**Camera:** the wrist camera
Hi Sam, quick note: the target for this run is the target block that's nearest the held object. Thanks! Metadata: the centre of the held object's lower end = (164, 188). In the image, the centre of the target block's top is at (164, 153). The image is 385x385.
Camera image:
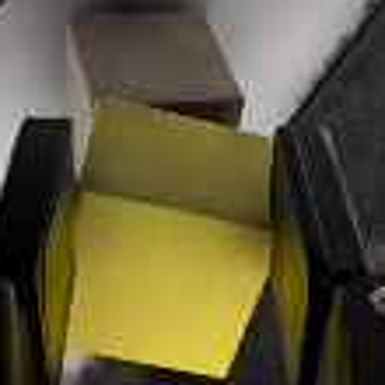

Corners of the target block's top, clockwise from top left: (92, 106), (248, 98), (227, 194), (83, 206)
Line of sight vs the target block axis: 42°
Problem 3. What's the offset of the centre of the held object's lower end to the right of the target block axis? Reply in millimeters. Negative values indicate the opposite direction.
-2.3
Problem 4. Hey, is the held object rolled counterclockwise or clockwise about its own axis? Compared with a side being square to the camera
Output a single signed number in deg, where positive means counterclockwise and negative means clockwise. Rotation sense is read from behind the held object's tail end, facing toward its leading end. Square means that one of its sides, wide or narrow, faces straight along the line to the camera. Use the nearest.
-15
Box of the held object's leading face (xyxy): [61, 92, 274, 272]
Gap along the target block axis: 7.1 mm
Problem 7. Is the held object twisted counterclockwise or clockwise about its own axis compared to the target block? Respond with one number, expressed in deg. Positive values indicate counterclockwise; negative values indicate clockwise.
-9
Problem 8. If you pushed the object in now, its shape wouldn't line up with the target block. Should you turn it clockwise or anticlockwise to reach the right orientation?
Turn it anticlockwise.
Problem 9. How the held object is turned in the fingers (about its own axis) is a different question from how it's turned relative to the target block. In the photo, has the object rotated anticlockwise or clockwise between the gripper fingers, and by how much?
It has rotated 15° clockwise between the fingers.
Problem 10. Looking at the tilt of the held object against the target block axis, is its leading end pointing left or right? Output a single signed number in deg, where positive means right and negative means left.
11
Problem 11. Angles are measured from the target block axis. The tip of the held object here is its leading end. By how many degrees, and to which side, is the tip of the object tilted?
11° to the right
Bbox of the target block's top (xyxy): [83, 98, 248, 206]
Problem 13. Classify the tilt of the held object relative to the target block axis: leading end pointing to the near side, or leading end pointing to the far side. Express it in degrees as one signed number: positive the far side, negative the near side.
15
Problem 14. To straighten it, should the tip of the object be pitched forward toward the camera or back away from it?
The tip should be pitched forward toward the camera.
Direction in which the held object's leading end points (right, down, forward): [-0.04, -0.55, 0.83]
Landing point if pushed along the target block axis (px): (154, 162)
